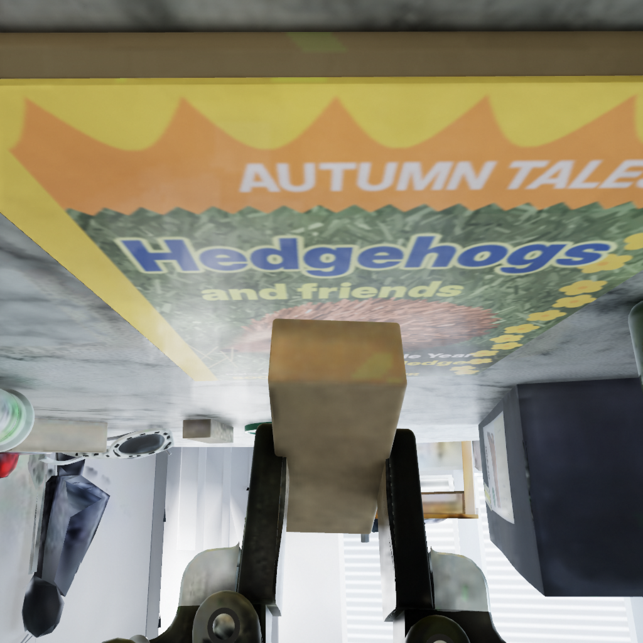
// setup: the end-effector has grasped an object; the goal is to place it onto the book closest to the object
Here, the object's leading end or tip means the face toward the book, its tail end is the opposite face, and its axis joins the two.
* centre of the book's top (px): (350, 317)
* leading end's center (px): (330, 417)
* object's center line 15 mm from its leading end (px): (330, 473)
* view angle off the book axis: 73 degrees
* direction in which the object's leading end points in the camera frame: [0.01, -0.75, 0.66]
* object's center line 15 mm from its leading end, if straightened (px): (332, 479)
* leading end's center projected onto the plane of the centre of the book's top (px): (327, 302)
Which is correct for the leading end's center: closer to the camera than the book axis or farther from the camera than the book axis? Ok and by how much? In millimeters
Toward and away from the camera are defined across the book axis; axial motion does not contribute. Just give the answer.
closer, 14 mm
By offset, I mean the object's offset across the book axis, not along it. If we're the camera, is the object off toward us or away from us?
toward us
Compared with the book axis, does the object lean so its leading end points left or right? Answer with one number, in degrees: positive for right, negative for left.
1
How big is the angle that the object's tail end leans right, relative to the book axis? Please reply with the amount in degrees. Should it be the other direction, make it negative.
-1
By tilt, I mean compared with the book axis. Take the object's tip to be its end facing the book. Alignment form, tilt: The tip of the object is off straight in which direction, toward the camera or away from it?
The tip is off straight by 25° away from the camera.
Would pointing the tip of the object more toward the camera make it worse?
No
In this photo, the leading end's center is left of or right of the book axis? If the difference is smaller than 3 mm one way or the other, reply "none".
left
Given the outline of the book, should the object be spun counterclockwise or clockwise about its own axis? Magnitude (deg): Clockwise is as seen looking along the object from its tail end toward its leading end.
0 degrees
